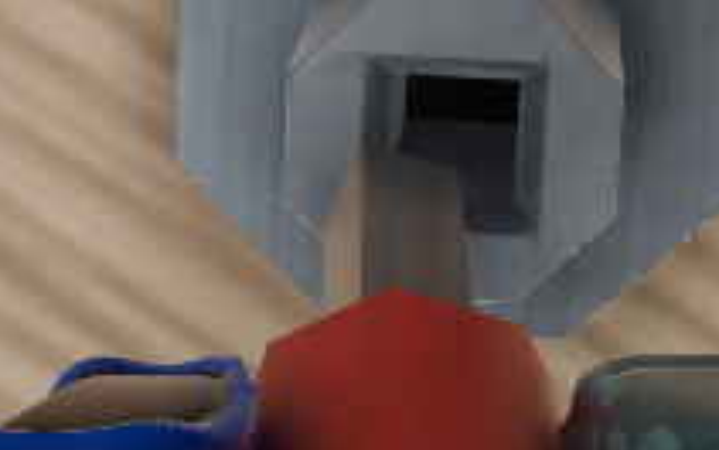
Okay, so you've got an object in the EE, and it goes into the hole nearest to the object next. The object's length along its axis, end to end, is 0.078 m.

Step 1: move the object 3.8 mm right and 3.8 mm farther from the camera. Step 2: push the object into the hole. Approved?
Not yet. That move goes the wrong way. Swing the object's rear end 6° left and 4° closer to the camera, pivoting on its leading end. Twist it 17° counterclockwise, as seen from its rear end. Shift the object 3.8 mm right and 3.8 mm closer to the camera. Then push it straight in.
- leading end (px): (391, 190)
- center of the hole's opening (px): (452, 145)
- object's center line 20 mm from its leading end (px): (397, 322)
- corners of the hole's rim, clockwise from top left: (372, 60), (540, 70), (531, 229), (365, 220)
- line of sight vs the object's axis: 25°
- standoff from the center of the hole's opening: 1.0 mm
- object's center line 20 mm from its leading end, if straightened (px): (369, 296)
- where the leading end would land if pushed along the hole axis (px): (392, 186)
